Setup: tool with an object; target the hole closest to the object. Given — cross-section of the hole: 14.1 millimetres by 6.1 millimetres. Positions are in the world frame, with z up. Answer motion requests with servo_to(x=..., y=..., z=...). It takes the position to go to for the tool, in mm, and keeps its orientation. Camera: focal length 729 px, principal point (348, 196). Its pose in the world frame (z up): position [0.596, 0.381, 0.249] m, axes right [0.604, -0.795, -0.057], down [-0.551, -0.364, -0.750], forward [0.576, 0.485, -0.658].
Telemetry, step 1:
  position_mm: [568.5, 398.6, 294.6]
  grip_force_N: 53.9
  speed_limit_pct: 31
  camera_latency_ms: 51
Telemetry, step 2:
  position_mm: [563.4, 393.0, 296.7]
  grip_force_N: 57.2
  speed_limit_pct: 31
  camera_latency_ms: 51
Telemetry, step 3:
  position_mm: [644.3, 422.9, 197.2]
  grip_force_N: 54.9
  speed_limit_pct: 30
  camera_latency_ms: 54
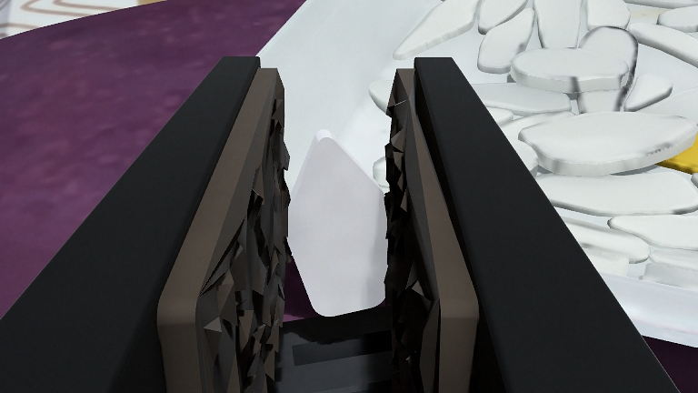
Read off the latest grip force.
54.9 N
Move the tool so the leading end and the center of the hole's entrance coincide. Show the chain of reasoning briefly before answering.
Now at [644.3, 422.9, 197.2]
Move by [-2.3, -1.7, -4.1]
x: 644.3 - 2.3 = 642.0
y: 422.9 - 1.7 = 421.2
z: 197.2 - 4.1 = 193.1
So: servo_to(x=642.0, y=421.2, z=193.1)
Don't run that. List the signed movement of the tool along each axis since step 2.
[80.9, 29.9, -99.5]
